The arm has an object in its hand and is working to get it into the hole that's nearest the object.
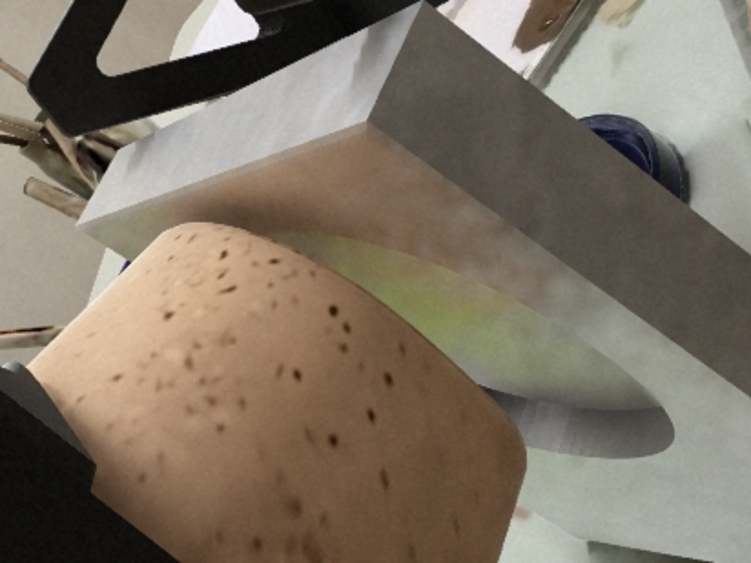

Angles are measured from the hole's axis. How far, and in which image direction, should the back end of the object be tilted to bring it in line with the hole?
7.8° to the right

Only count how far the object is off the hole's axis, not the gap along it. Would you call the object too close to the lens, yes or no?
Yes

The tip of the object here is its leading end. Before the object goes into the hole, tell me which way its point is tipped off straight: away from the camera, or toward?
Away

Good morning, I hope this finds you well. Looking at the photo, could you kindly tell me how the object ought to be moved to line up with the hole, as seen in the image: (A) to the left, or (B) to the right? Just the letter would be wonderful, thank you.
B

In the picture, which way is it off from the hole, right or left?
left
